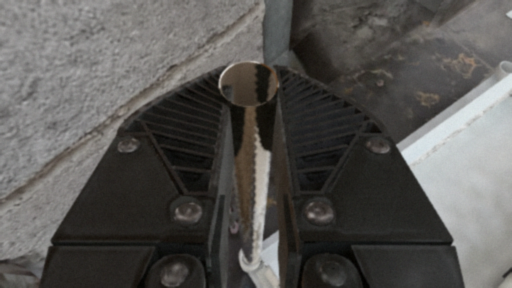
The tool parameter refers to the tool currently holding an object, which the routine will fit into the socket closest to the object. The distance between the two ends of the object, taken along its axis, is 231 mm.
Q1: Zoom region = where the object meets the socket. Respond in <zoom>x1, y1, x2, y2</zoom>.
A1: <zoom>210, 188, 310, 288</zoom>
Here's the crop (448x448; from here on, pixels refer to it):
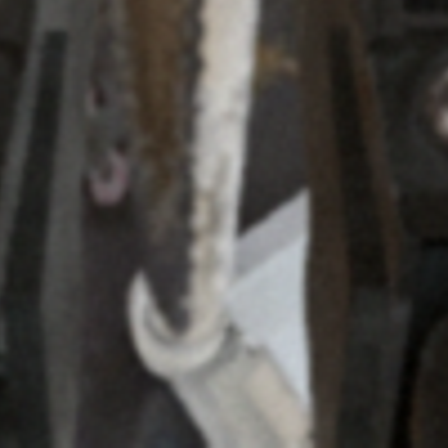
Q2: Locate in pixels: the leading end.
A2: x=187, y=303
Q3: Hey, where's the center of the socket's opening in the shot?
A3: x=179, y=303
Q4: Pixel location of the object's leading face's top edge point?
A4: x=188, y=262
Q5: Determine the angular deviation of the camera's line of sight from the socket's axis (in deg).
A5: 7 deg
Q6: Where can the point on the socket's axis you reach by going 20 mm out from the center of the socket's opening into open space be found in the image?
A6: x=179, y=289
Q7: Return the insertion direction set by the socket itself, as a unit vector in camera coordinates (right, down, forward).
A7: [-0.02, 0.44, 0.90]
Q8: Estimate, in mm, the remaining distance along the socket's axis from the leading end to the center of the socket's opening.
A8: Can't tell exactly when looking along the axis: probably 0 to 26 mm. A look from the side would help.
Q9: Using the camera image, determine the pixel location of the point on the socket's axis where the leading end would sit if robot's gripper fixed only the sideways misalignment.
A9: x=179, y=302
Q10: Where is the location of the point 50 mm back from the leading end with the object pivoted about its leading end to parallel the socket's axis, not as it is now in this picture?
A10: x=189, y=263
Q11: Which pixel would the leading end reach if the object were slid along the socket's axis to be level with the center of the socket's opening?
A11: x=187, y=305
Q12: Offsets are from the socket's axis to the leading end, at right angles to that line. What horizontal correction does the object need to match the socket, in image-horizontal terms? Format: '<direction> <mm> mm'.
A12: left 2 mm
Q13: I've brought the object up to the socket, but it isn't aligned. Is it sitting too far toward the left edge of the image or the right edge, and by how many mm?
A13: The right edge, 2 mm
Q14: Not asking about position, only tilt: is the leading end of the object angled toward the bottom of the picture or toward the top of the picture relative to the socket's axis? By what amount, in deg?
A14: down, 3 deg
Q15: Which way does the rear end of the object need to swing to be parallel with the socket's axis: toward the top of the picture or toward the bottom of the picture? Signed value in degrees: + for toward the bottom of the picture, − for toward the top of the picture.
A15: 3
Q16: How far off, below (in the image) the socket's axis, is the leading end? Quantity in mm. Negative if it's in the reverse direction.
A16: 0
